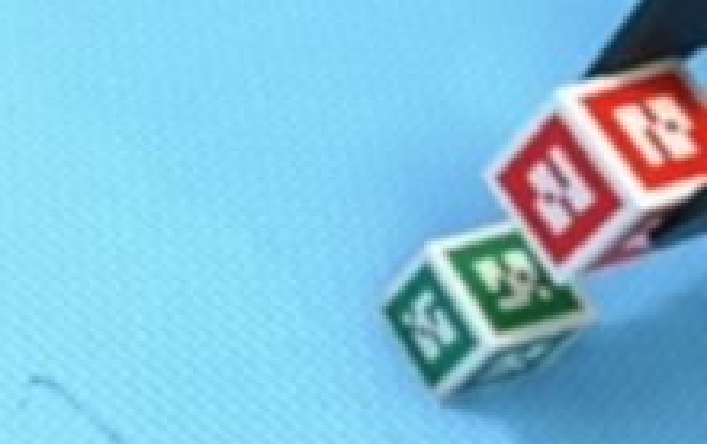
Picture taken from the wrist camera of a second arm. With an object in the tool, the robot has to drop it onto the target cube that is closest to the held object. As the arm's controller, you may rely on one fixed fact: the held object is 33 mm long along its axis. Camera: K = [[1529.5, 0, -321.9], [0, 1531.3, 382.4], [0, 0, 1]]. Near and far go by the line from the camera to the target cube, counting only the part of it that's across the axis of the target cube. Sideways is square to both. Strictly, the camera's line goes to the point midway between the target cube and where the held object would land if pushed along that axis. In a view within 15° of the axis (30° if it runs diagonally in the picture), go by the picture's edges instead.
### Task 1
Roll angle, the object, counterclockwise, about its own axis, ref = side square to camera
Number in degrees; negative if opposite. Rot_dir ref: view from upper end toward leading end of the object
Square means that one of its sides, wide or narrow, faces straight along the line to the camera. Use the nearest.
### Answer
-22
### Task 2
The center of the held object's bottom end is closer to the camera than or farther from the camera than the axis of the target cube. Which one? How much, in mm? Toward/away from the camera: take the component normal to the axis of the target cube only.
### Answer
7.9 mm closer
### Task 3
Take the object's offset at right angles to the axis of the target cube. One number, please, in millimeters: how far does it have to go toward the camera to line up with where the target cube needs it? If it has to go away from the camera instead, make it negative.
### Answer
-7.9 mm
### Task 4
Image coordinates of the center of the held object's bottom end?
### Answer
(575, 212)
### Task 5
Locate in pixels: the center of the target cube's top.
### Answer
(512, 279)
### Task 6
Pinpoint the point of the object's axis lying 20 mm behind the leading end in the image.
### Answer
(626, 163)
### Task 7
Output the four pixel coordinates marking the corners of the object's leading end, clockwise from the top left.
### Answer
(480, 174), (593, 141), (673, 250), (557, 287)
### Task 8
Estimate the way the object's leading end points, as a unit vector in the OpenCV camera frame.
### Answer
[-0.05, 0.45, 0.89]
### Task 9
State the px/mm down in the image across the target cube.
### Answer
4.1
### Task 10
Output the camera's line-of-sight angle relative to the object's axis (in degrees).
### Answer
46
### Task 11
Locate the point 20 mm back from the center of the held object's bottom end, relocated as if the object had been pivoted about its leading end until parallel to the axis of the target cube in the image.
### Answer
(625, 163)
